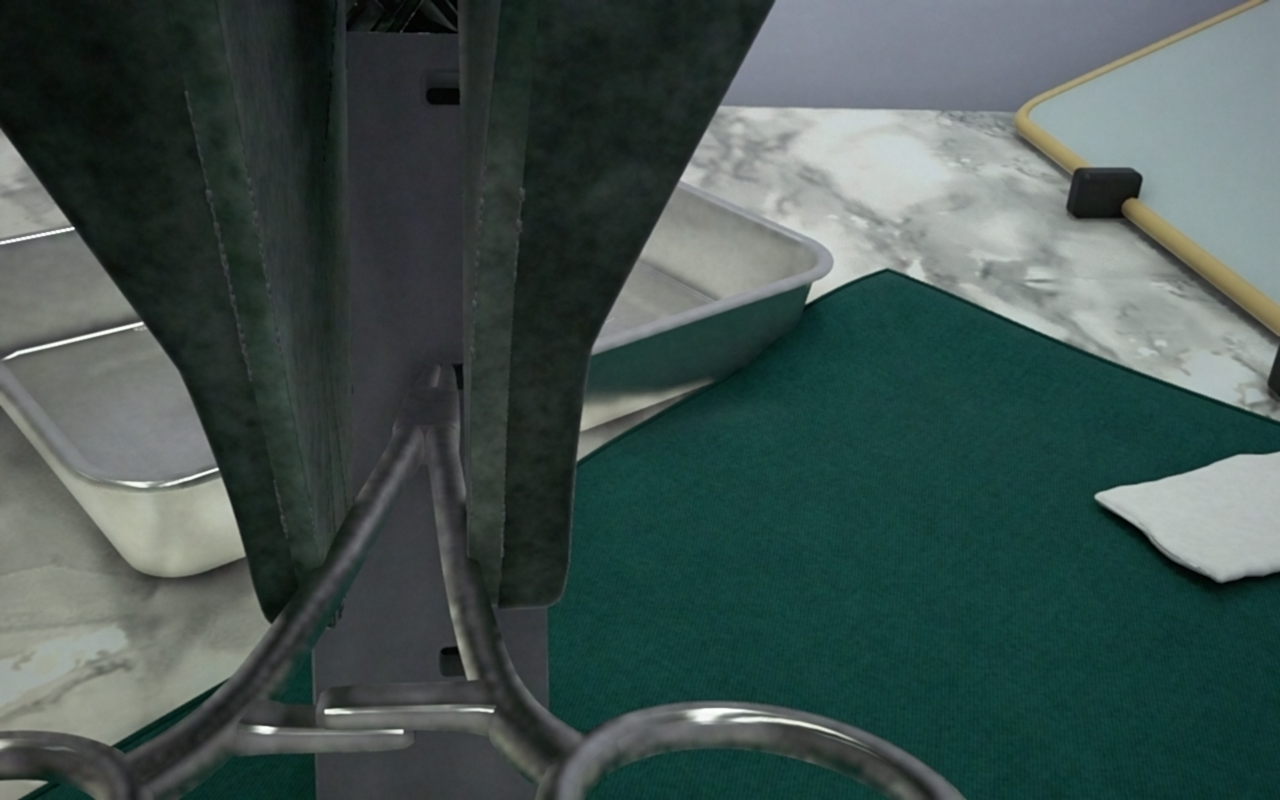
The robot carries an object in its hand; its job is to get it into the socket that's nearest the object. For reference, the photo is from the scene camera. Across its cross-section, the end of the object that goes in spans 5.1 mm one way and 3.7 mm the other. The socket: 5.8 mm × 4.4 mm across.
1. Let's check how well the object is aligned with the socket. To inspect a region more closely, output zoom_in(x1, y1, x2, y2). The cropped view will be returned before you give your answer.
zoom_in(390, 340, 520, 470)
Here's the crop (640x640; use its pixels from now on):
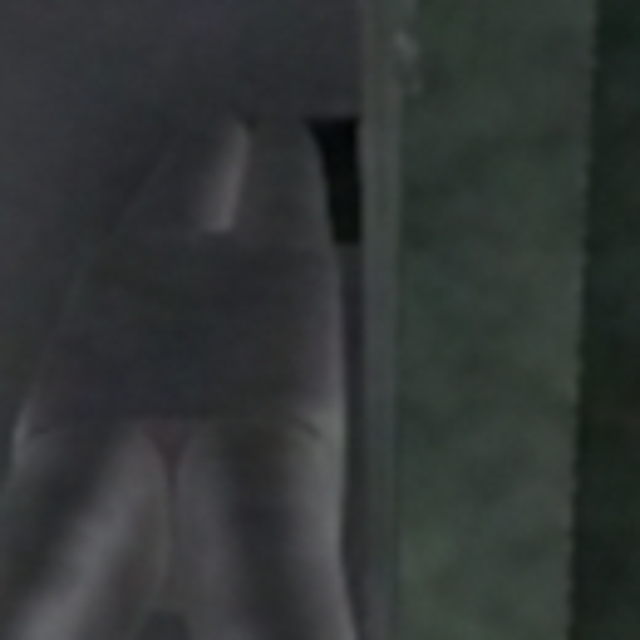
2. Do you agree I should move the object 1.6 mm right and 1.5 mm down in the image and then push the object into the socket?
No. Swing the object's tail end 3° right and 10° up in the image, pivoting on its leading end. Then make that move, and slide it straight in.
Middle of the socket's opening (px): (309, 193)
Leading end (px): (251, 147)
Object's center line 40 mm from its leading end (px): (160, 542)
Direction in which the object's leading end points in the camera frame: [-0.10, -0.24, 0.97]
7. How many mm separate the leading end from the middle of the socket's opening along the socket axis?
Hard to tell from nearly end-on: roughly 0 to 19 mm. A look from the side would help.
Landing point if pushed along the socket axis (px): (251, 141)
